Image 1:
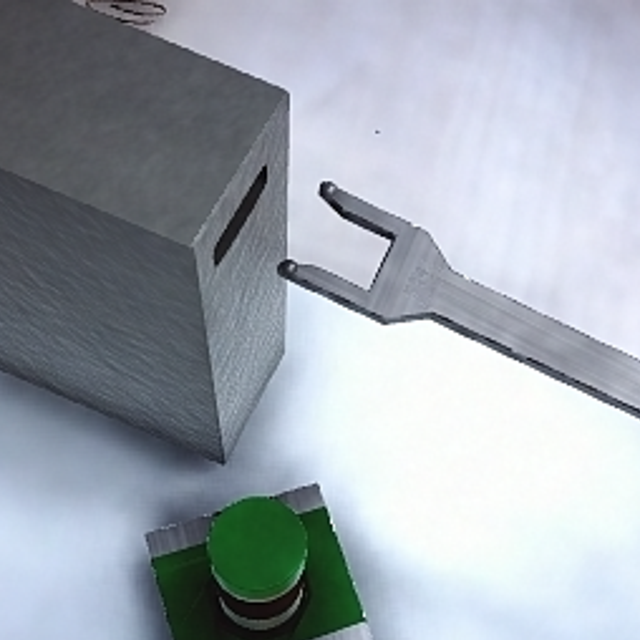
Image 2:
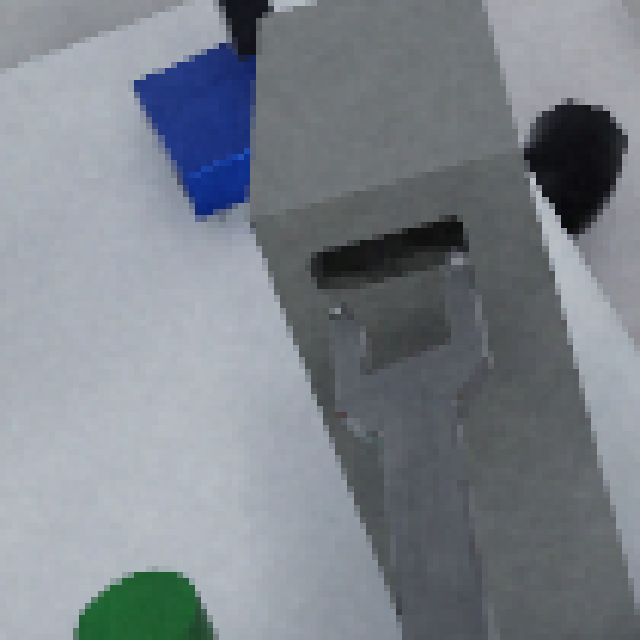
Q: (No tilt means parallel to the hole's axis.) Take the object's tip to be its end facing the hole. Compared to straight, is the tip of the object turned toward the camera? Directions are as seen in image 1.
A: Yes
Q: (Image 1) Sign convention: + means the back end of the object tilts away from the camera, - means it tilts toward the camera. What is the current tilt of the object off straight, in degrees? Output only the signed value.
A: +4.6
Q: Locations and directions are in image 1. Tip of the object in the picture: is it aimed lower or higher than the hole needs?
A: higher
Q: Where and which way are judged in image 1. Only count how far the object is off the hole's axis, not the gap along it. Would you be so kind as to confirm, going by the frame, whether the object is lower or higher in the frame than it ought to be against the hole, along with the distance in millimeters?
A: Higher, 2.1 mm
